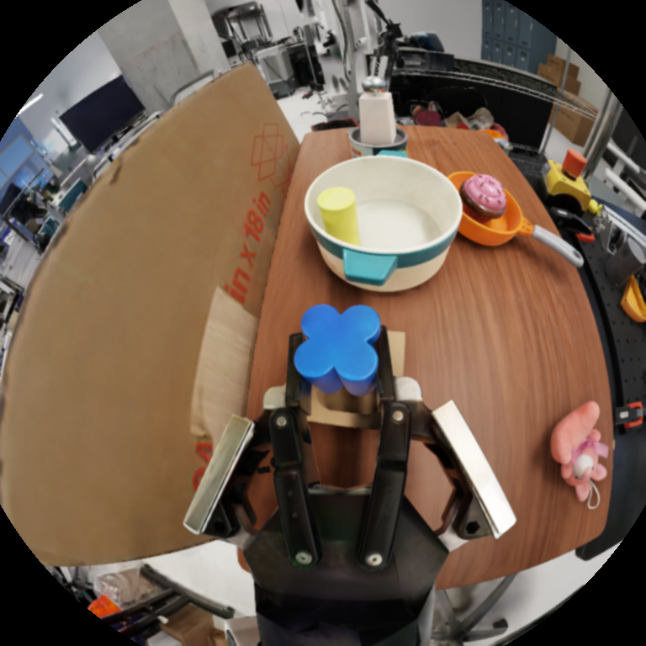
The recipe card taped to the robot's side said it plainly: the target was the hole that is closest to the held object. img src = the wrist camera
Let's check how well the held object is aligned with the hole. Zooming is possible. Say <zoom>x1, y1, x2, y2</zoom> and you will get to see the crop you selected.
<zoom>270, 310, 410, 450</zoom>
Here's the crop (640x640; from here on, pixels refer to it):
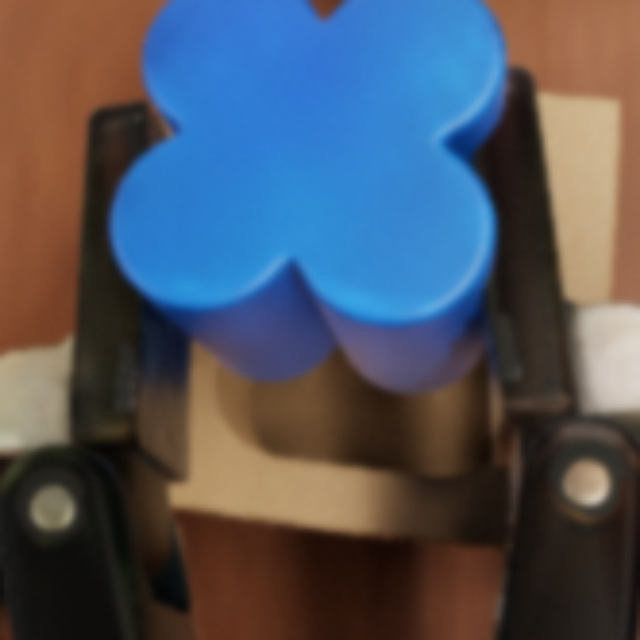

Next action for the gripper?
Move the held object 2.5 mm to the right and 8.2 mm toward the bottom of the picture. Then guide it straight in.

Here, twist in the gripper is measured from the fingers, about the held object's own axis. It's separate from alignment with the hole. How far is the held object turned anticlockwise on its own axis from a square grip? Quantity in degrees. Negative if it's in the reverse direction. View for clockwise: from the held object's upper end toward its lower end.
-9
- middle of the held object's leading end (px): [351, 251]
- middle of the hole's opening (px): [376, 321]
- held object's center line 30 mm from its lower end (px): [321, 171]
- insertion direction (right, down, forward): [0.18, 0.41, 0.90]
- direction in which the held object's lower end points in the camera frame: [0.19, 0.42, 0.89]

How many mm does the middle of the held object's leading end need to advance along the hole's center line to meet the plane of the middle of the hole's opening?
Unclear when looking along the axis: about 0 to 8 mm. A side view would settle it.
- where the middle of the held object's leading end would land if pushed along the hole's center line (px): [355, 259]
